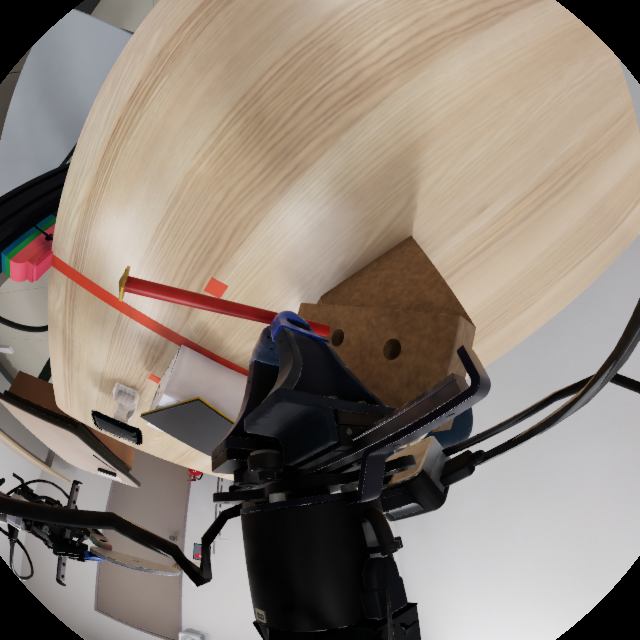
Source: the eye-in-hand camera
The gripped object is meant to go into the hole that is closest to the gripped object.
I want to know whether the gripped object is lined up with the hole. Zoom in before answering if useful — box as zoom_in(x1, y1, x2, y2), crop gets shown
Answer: zoom_in(280, 290, 380, 390)
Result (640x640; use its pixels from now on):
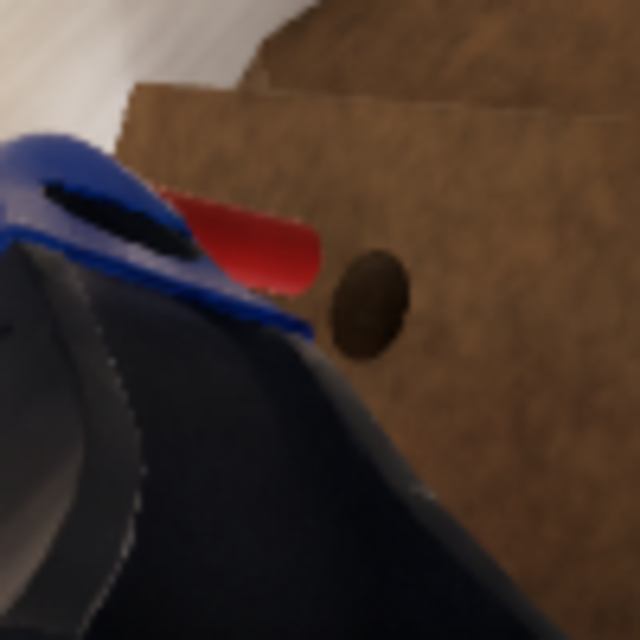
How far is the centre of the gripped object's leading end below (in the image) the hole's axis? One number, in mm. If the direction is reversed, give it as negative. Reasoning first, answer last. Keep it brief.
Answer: Leading end at (311, 262), hole at (368, 305)
Gap along the axis ≈ 11.6 mm
Pushed straight in, it lands at (387, 286)
Its miss has a component of 23.7 px toward the top of the picture
Scale that way ≈ 8.85 px/mm
Offset = 23.7 / 8.85 = 2.7 mm
Final answer: -2.7
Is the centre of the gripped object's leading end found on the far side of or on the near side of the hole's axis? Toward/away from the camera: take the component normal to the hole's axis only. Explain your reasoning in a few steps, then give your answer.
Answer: Leading end at (311, 262), hole at (368, 305)
Gap along the axis ≈ 11.6 mm
Pushed straight in, it lands at (387, 286)
Its miss has a component of 12.3 px to the near side
Scale that way ≈ 5.89 px/mm
Offset = 12.3 / 5.89 = 2.1 mm
Final answer: Near side
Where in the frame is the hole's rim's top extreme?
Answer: (386, 250)
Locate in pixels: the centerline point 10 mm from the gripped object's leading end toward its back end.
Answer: (240, 246)
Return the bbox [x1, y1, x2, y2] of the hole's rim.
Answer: [329, 249, 410, 361]
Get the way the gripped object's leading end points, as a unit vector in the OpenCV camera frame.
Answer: [0.76, 0.19, 0.62]
